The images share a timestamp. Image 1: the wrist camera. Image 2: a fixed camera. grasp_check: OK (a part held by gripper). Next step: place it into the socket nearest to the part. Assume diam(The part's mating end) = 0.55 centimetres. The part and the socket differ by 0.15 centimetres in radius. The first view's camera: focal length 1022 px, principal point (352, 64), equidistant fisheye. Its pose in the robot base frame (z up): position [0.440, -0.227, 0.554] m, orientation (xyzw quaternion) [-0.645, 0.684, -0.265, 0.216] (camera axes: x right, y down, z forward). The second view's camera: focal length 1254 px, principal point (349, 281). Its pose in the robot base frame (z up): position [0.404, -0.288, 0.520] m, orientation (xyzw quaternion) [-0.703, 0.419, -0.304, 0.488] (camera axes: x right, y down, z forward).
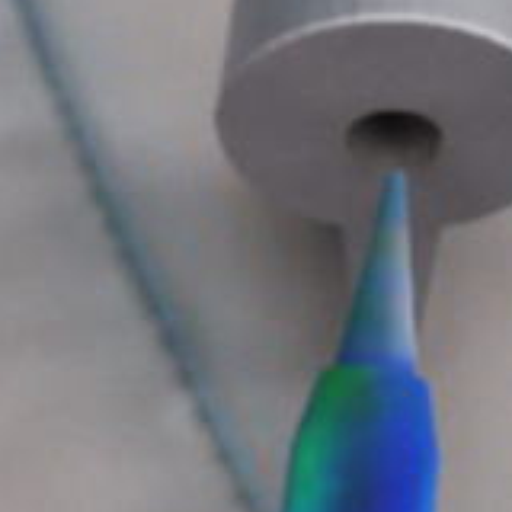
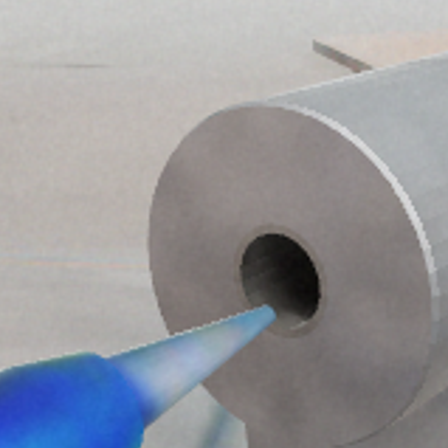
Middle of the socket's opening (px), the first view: (394, 140)
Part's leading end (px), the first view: (395, 175)
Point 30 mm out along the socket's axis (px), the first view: (387, 486)
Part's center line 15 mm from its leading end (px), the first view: (377, 340)
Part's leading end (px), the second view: (268, 314)
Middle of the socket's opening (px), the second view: (279, 281)
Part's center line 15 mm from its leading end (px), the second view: (136, 386)
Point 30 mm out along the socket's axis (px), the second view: (5, 405)
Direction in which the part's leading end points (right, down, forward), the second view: [0.62, -0.35, 0.71]
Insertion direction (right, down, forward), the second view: [0.56, -0.27, 0.78]
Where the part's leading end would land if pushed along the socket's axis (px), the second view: (282, 307)
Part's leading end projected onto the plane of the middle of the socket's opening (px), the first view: (396, 156)

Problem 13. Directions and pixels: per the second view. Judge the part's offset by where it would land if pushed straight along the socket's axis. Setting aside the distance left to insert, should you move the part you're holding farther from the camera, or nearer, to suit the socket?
Nearer

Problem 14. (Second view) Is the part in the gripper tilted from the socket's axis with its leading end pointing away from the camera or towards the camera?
Towards

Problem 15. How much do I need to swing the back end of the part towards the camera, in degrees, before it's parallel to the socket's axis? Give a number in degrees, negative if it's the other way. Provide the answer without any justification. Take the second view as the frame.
7

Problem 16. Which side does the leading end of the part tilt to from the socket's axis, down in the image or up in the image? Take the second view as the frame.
Up

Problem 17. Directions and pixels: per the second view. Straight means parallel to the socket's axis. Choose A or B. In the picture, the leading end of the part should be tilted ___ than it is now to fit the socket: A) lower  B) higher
A

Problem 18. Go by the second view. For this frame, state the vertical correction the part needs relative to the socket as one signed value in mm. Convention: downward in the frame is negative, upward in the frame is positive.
+2.1 mm

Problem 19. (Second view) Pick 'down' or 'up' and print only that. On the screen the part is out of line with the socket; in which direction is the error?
down
